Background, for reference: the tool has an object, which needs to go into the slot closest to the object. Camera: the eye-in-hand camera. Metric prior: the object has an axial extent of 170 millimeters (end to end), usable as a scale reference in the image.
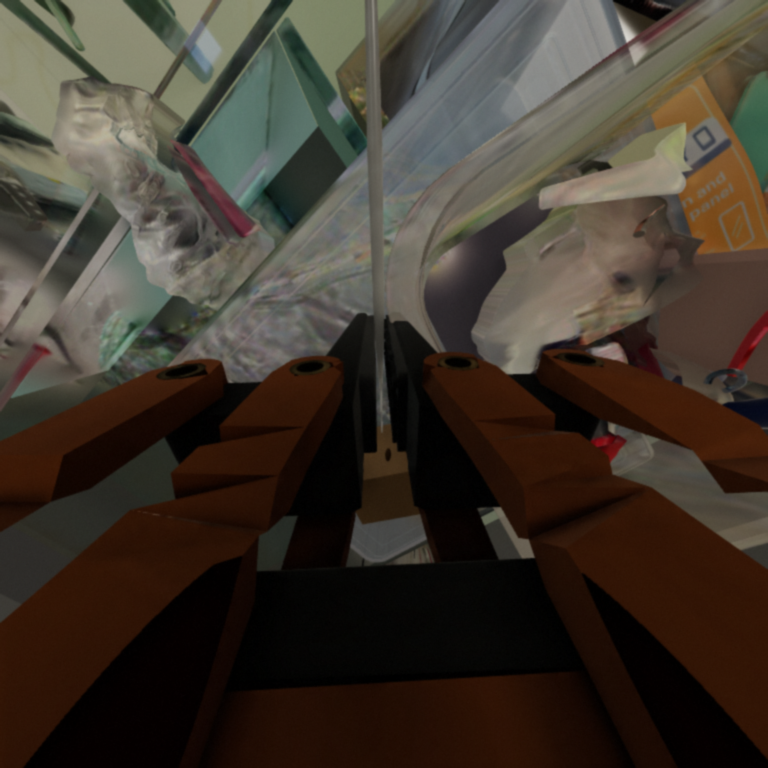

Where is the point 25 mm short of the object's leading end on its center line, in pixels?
x=381, y=397

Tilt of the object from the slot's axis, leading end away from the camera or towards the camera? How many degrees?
4 degrees away

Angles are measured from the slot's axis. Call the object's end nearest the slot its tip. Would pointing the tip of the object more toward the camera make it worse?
No

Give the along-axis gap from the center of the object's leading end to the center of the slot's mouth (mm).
15.2

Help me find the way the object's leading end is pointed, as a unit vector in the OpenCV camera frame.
[0.01, 0.82, 0.57]

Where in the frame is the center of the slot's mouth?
x=388, y=454

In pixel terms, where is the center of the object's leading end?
x=381, y=433

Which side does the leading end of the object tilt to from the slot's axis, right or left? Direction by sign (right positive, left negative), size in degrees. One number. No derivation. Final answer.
-12

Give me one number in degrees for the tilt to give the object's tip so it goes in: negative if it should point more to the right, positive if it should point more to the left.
-12°

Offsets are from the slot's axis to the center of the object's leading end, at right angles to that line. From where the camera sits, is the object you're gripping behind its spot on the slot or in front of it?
Behind

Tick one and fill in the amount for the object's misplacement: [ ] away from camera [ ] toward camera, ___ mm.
Away from camera, 2.3 mm

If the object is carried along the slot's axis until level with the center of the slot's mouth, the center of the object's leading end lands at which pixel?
x=387, y=451
